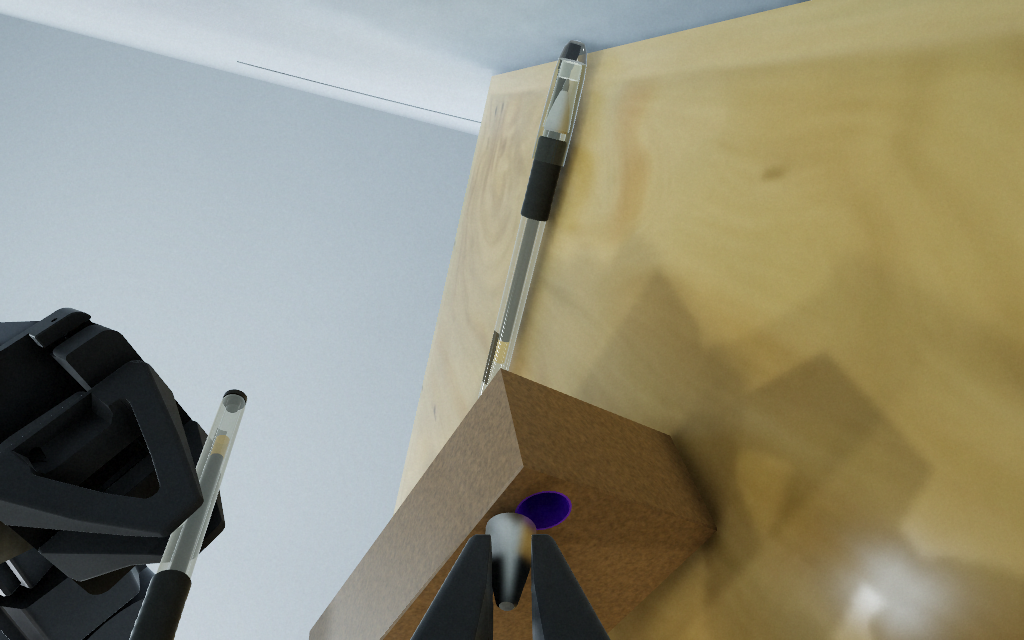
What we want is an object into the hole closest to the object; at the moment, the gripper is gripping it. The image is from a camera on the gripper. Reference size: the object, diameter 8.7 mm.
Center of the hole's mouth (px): [543, 510]
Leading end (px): [511, 529]
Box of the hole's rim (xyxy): [516, 492, 569, 528]
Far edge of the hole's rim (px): [546, 527]
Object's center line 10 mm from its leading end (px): [508, 580]
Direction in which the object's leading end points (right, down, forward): [0.05, -0.55, 0.83]
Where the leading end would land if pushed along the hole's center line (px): [509, 521]
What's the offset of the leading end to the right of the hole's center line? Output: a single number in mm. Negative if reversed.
-6.2
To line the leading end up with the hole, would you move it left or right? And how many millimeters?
Right, 6.2 mm
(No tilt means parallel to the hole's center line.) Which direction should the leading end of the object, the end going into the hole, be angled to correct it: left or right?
left
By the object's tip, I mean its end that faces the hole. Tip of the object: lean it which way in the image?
Left
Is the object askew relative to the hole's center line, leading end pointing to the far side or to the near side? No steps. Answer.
Far side
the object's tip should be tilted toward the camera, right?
yes
